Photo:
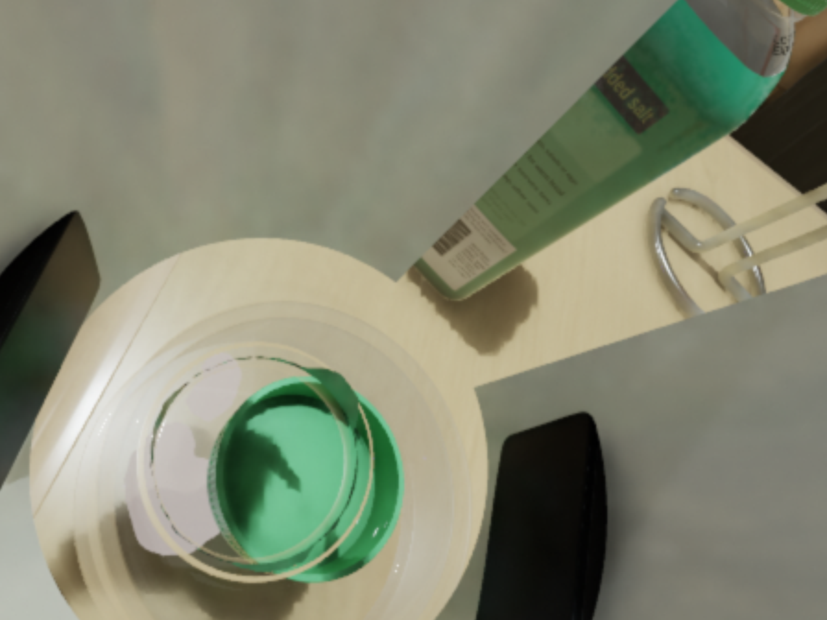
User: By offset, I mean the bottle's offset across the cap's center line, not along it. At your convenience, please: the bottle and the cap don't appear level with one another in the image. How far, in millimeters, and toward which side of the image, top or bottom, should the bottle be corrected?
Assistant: Toward the bottom, 9.6 mm

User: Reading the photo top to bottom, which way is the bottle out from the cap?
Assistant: Toward the top

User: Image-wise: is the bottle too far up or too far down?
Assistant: Too far up

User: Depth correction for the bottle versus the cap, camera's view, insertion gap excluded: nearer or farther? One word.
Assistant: farther

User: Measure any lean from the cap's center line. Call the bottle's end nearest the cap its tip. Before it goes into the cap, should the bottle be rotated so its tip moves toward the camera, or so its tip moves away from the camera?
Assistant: It should be rotated so its tip moves toward the camera.

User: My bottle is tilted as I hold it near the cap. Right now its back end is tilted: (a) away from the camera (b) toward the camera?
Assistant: b

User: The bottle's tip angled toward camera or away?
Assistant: away

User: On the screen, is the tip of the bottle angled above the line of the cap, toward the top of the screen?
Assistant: Yes

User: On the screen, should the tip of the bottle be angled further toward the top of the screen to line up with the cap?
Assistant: No

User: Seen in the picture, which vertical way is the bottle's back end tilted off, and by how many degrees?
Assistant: Down, 2°
